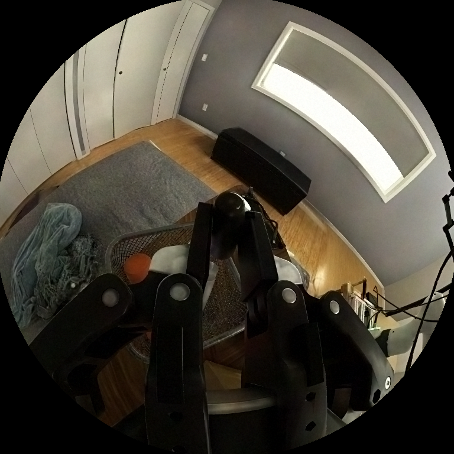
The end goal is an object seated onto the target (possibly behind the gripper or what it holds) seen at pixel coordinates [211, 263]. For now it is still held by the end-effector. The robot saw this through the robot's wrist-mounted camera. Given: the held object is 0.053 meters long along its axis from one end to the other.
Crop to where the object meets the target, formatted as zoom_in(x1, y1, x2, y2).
zoom_in(170, 190, 270, 290)
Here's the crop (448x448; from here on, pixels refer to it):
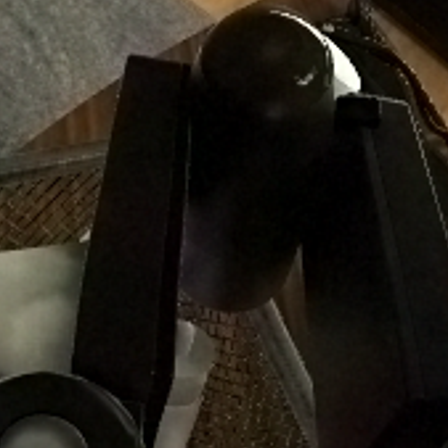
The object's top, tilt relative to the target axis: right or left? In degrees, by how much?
left, 12°
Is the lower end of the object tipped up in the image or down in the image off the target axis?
up
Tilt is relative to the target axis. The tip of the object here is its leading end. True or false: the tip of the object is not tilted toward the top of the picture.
False
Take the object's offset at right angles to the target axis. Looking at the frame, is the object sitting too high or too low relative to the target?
Too high
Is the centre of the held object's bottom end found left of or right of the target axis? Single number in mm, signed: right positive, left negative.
0.2
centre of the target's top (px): (185,328)
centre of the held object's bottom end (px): (230,254)
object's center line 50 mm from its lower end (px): (269,57)
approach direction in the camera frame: [-0.31, 0.52, 0.80]
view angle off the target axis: 23°
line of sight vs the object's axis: 21°
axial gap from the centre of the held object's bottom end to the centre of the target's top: 28.1 mm
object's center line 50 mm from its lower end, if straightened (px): (378,36)
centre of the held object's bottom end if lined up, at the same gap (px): (228,268)
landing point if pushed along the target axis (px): (187,317)
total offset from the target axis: 2.3 mm
